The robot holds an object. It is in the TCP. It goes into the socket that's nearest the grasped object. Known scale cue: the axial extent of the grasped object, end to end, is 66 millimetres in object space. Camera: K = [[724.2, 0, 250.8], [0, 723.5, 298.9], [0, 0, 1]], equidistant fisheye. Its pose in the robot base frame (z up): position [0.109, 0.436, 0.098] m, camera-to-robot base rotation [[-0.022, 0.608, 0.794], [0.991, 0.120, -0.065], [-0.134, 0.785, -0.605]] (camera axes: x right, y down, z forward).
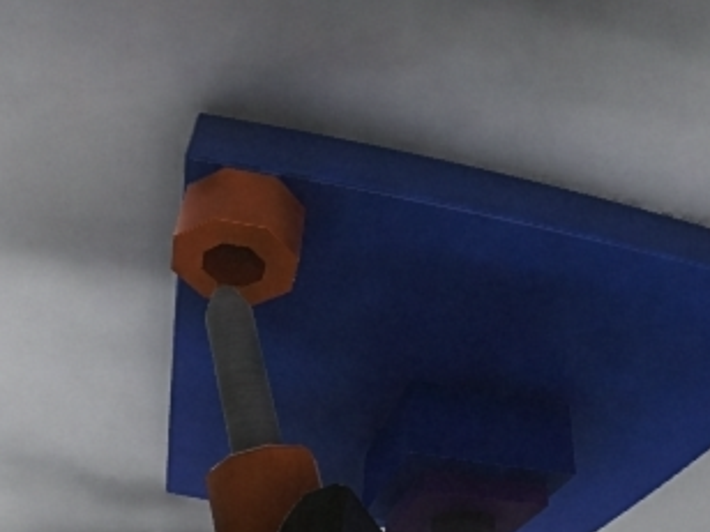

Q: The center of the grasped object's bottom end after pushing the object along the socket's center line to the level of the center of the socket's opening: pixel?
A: [231, 253]

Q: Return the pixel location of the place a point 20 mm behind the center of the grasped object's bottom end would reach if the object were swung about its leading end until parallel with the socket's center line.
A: [200, 406]

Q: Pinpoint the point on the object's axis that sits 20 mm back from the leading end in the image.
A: [249, 411]

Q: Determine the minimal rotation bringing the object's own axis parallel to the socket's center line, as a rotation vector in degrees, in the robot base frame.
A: [19, -5, 0]

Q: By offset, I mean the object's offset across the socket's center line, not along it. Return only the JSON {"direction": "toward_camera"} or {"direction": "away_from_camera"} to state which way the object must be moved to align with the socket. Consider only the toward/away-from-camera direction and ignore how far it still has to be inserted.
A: {"direction": "away_from_camera"}

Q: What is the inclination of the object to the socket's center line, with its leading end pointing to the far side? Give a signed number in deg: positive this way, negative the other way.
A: -2.8

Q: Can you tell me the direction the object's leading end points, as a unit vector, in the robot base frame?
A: [-0.09, -0.32, -0.94]

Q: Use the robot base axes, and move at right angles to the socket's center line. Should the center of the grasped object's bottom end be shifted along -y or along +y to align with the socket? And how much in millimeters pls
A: 0.3 mm +y

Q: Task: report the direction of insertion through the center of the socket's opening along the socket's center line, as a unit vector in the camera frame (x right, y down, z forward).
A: [0.13, -0.78, 0.61]

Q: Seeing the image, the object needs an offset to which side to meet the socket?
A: The right

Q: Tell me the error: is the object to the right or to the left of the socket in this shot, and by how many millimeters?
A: To the left, 0.7 millimeters

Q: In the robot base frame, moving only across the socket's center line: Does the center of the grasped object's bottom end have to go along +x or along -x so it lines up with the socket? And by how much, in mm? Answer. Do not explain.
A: 2.9 mm +x

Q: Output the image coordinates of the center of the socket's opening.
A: [233, 265]

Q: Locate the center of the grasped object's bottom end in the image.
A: [223, 290]

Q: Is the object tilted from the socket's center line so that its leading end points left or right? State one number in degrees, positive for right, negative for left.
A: -19.4

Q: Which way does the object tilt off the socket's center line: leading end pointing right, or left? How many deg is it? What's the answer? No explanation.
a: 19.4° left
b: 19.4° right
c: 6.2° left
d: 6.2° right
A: a

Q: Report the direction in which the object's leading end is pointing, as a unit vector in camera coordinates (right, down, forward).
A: [-0.19, -0.83, 0.52]

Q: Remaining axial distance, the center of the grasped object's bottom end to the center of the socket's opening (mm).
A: 7.5 mm
